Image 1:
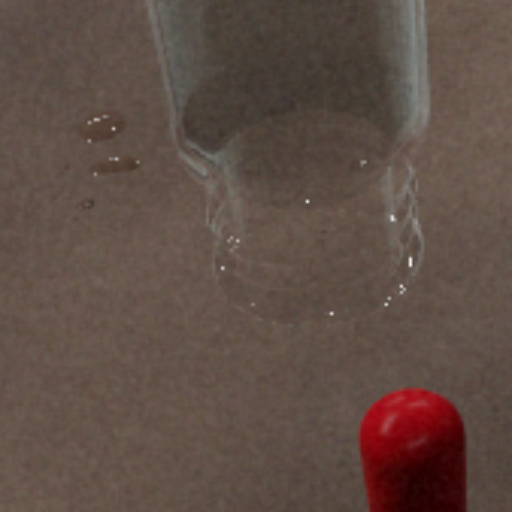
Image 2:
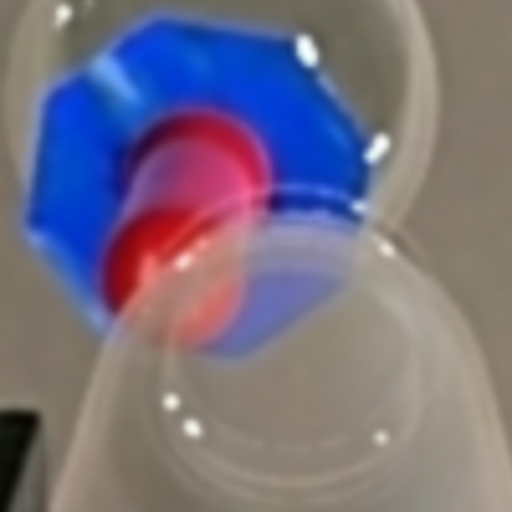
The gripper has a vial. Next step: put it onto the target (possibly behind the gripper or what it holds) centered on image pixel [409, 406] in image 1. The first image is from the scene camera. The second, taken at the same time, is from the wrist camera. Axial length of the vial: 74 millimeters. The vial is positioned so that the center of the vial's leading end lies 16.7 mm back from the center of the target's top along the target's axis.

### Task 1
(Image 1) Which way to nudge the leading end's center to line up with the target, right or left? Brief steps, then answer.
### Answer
Leading end at [319, 263], target at [409, 406]
Gap along the axis ≈ 16.7 mm
Pushed straight on, it lands at [334, 373]
Its miss has a component of 71.7 px left
Scale that way ≈ 8.52 px/mm
Offset = 71.7 / 8.52 = 8.4 mm
Final answer: Right
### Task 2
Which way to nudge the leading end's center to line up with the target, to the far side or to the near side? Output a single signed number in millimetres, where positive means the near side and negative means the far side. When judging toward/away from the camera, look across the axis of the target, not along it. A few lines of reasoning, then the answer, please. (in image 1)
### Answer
Image 1: leading end at [319, 263], target at [409, 406]
Image 2: leading end at [292, 331], target at [167, 294]
Let g be the gap along the axis, d the offset away from image 1's camera, and s the offset to the right in image 1
s ≈ -8.4 mm
In image 1 it looks 16.7 mm out along the axis: 0.72 g + 0.69 d + 0.02 s = 16.7
In image 2 it looks 9.9 mm across the axis (right is positive): 0.91 d - 0.42 s = 9.9
Solving: g = 16.7 mm, d = 7.0 mm
Final answer: 7.0
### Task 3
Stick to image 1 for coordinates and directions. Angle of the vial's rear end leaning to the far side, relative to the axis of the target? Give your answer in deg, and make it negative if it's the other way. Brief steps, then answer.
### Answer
Leading end at [319, 263]
30 mm back along its center line: [288, 19]
If it were straight, that would be at [287, 19]
The difference has a component of 0.7 px to the far side
At about 5.17 px/mm, that's 0.7 / 5.17 = 0.1 mm
Its rear end leans asin(0.1 / 30) = 0° that way
Final answer: 0
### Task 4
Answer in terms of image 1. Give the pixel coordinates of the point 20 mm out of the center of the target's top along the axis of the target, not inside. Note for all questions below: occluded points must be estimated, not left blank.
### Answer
[398, 271]
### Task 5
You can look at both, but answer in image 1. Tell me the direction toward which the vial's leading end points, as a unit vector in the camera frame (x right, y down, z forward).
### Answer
[0.04, 0.72, 0.70]
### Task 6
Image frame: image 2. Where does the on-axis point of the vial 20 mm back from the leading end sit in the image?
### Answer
[291, 423]
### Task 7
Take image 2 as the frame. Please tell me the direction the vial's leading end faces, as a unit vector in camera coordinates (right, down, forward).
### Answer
[-0.06, -0.16, 0.99]
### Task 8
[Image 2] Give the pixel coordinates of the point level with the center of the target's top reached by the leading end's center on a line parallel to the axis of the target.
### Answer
[294, 271]
